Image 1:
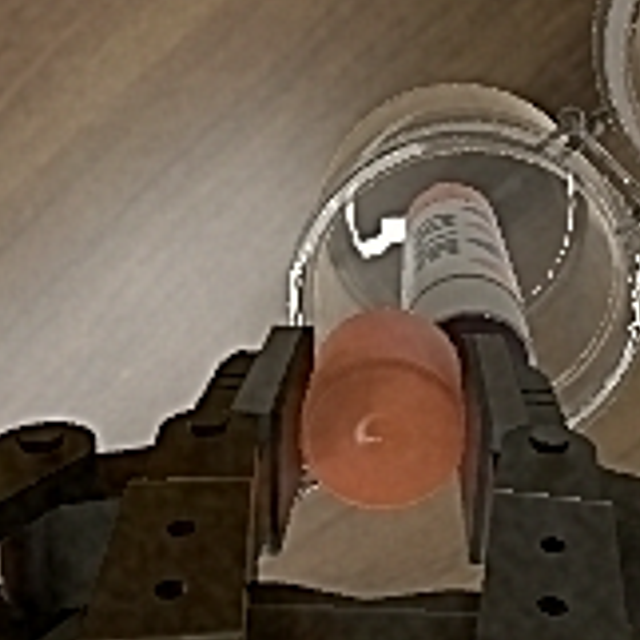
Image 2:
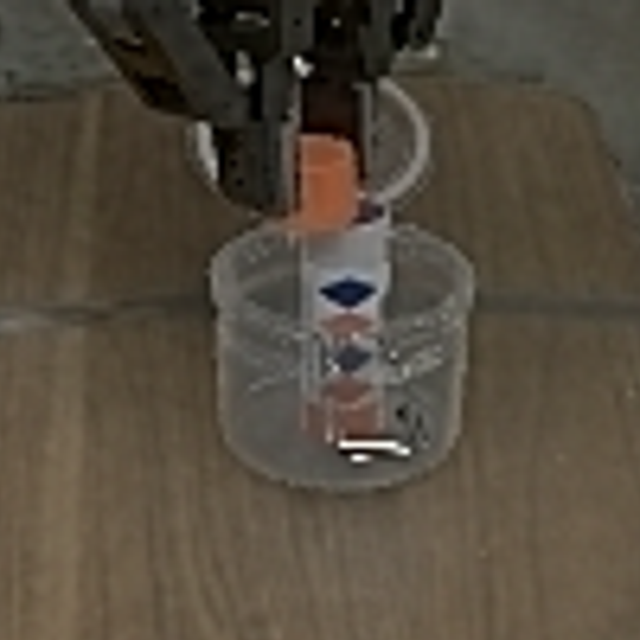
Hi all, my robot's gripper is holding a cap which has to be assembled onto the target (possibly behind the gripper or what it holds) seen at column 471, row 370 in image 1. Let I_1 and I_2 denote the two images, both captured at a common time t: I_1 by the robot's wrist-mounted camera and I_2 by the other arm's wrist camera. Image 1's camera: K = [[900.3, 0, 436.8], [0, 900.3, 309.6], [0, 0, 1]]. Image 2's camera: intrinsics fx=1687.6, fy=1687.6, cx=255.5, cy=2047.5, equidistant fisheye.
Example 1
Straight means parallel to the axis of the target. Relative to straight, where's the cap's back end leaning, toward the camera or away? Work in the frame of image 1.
It's leaning toward the camera.

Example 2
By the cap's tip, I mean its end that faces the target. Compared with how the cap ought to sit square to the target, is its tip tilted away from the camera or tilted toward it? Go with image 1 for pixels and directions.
Away from the camera

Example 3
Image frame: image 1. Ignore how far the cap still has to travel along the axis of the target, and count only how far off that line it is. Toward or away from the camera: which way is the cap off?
Toward the camera

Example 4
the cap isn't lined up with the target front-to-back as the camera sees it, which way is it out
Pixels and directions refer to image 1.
forward, toward the camera
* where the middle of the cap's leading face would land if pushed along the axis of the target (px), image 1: (388,365)
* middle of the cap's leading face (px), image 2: (309,213)
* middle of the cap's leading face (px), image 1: (387,377)
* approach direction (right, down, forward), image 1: [-0.03, -0.37, 0.93]
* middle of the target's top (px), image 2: (345,209)

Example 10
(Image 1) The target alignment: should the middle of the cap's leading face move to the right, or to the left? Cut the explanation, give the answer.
right

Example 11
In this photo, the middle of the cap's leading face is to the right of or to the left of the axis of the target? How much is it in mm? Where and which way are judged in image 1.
left, 16 mm
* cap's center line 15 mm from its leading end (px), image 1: (384,412)
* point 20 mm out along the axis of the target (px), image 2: (346,160)
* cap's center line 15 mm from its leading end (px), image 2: (307,175)
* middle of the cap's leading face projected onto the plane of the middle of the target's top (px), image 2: (309,226)
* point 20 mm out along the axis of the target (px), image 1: (478,421)
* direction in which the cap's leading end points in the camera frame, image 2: [0.07, -0.02, 1.00]
